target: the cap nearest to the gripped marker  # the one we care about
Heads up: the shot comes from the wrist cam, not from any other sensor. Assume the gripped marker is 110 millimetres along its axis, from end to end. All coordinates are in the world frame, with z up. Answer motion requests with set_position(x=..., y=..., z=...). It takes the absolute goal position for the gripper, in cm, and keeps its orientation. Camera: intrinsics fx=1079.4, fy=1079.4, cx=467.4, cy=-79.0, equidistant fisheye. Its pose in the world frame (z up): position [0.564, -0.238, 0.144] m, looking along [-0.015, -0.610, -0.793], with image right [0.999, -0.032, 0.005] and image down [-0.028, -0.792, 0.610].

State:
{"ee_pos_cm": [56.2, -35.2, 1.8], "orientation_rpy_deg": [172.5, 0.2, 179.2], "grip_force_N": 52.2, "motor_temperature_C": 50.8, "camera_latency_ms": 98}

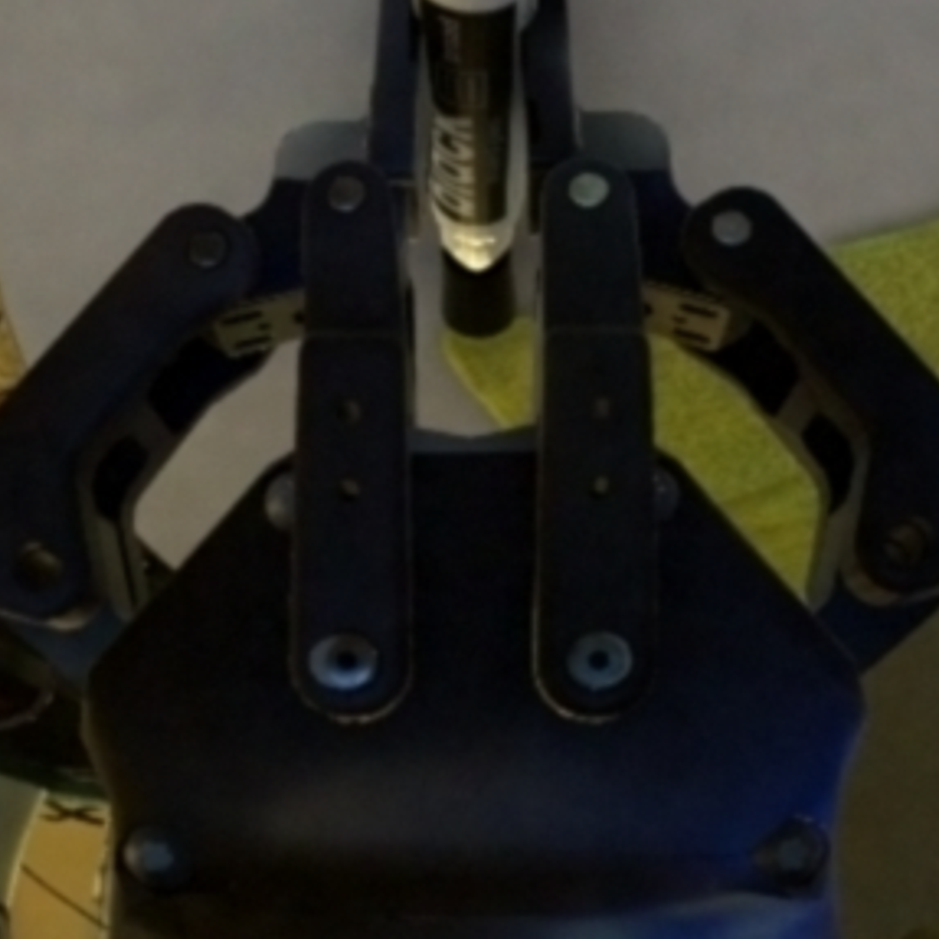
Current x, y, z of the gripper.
[56.2, -35.2, 1.8]

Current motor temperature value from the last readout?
50.8 C

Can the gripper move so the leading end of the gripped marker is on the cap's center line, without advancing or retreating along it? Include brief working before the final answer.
Now at [56.2, -35.2, 1.8]
Move by [0.0, 0.0, -0.4]
x: 56.2 + 0.0 = 56.2
y: -35.2 + 0.0 = -35.2
z: 1.8 - 0.4 = 1.4
So: set_position(x=56.2, y=-35.2, z=1.4)
